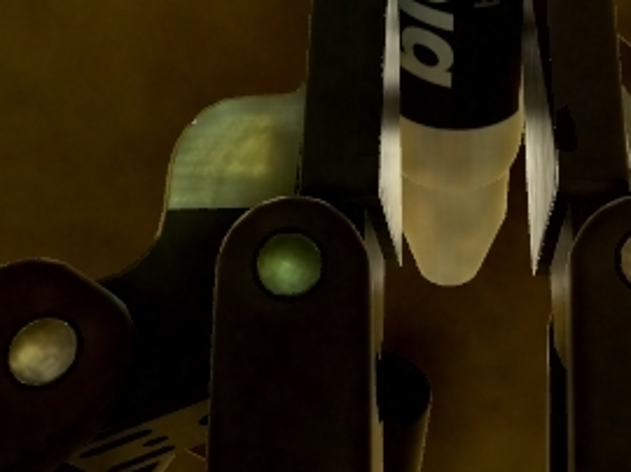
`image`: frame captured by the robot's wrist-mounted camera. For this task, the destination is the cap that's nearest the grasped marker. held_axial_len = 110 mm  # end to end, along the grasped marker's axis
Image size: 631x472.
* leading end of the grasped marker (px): x=448, y=265
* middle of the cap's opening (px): x=380, y=388
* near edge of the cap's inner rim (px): x=370, y=426
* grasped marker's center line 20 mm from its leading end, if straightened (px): x=480, y=145
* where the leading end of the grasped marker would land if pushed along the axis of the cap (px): x=414, y=392
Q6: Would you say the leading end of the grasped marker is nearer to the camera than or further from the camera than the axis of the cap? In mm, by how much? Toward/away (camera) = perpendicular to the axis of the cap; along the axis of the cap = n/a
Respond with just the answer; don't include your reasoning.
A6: further, 1 mm
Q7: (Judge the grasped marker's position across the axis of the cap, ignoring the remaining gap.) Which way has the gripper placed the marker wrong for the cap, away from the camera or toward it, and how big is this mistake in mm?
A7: Away from the camera, 1 mm.
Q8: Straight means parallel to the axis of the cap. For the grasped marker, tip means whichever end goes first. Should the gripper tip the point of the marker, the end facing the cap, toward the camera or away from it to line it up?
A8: Toward the camera
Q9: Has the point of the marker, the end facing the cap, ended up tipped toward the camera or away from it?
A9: Away from it
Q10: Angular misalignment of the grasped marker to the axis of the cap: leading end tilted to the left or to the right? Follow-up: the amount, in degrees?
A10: right, 10°
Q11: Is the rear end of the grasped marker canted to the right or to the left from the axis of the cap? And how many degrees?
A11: left, 10°
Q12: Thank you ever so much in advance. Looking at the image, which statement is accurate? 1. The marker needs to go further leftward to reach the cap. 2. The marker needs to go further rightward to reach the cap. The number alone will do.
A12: 1
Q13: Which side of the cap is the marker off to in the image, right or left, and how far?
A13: Right, 5 mm
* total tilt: 10°
